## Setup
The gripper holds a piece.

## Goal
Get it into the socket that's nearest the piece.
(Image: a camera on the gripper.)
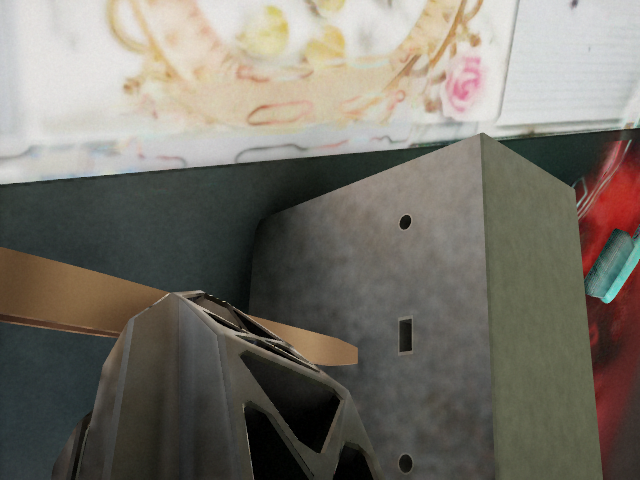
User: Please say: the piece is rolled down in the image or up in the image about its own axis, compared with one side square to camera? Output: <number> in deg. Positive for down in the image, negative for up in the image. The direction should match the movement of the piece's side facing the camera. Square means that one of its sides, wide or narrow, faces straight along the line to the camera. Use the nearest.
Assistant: -15
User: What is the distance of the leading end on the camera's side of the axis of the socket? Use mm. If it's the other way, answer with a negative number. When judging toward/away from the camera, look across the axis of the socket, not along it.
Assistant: 1
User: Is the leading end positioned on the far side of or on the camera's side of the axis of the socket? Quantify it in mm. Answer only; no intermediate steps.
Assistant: camera's side, 1 mm
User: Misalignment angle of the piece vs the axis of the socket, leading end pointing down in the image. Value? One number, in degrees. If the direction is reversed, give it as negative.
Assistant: 0
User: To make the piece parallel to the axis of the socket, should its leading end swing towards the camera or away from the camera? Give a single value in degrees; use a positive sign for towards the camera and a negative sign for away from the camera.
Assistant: -1
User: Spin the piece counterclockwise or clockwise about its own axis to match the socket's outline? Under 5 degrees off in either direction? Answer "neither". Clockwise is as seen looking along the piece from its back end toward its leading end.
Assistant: neither
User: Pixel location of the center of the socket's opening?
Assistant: (405, 335)
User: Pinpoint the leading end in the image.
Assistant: (353, 356)
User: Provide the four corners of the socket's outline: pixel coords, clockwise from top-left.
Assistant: (399, 320), (411, 318), (411, 350), (399, 352)
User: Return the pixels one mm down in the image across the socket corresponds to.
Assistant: 4.5
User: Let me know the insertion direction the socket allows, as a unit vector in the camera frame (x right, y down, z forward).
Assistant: [0.73, 0.26, 0.63]
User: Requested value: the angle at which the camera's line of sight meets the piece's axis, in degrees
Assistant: 47 degrees
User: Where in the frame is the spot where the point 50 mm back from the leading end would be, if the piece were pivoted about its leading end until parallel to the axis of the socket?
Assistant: (130, 310)
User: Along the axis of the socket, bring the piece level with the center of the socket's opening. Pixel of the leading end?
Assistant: (403, 366)
